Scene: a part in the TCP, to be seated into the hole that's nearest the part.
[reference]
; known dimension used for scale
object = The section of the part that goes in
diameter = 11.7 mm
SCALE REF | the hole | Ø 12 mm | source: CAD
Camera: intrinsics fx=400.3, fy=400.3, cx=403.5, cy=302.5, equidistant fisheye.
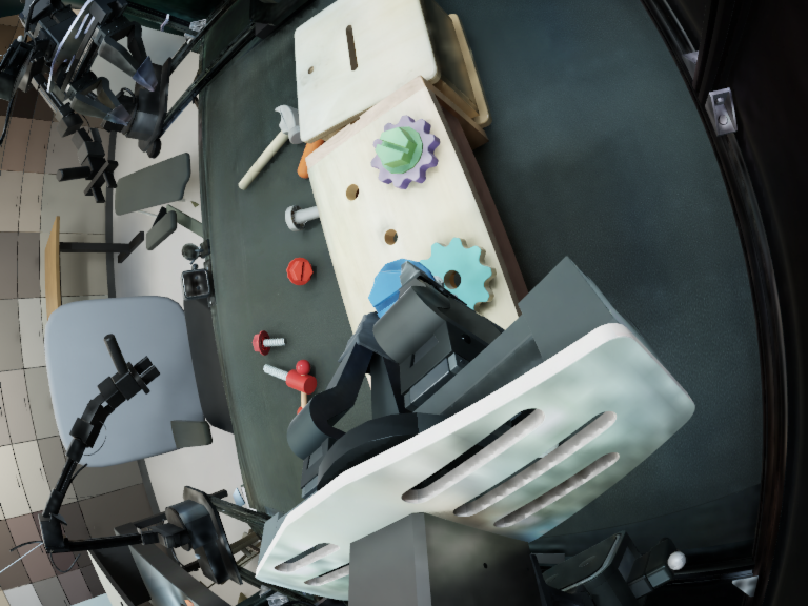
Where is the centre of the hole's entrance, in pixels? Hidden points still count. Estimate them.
[452, 279]
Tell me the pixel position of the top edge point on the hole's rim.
[452, 270]
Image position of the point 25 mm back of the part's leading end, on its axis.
[420, 289]
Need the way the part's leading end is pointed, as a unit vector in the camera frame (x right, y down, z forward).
[0.41, -0.14, 0.90]
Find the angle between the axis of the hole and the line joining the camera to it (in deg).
26
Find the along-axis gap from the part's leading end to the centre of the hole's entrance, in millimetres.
16.2
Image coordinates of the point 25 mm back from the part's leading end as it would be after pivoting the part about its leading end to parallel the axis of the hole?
[414, 285]
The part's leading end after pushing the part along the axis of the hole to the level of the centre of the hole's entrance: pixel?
[448, 284]
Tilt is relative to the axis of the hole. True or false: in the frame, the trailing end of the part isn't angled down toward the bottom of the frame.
False
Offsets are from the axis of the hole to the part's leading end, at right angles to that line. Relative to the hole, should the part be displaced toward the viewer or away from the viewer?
Toward the viewer
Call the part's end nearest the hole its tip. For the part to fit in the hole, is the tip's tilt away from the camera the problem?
Yes
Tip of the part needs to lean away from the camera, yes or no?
No
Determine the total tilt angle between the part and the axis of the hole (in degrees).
10
